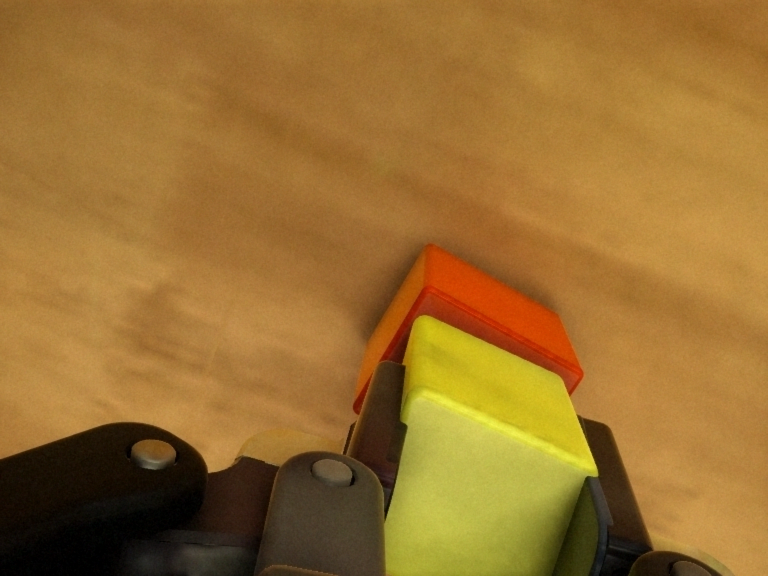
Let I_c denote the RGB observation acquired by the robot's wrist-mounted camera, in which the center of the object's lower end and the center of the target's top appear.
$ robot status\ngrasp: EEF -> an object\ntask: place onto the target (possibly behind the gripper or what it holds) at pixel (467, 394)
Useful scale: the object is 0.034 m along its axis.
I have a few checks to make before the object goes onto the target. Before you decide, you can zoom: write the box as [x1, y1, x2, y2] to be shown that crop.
[250, 116, 710, 576]
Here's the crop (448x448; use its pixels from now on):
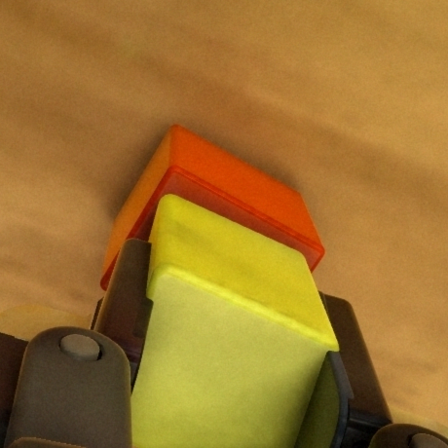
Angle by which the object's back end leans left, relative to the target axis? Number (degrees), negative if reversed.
0
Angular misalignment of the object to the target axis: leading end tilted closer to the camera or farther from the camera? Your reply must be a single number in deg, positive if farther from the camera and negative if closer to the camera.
1
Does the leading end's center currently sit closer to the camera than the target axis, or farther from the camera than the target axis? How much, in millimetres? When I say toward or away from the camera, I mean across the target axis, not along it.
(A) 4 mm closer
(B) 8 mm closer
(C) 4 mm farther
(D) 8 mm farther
C
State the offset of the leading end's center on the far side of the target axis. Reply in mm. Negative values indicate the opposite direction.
4
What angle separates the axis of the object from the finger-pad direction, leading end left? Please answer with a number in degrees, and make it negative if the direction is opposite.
2
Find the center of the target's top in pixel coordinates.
[211, 270]
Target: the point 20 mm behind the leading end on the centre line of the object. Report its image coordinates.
[216, 345]
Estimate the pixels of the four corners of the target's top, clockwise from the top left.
[173, 163], [330, 252], [246, 370], [96, 289]
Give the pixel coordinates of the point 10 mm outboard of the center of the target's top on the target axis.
[213, 295]
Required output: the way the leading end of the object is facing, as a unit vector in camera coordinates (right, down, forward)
[0.07, -0.27, 0.96]
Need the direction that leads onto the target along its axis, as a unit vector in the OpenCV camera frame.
[0.06, -0.29, 0.96]
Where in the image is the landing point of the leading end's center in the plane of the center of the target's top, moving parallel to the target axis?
[212, 289]
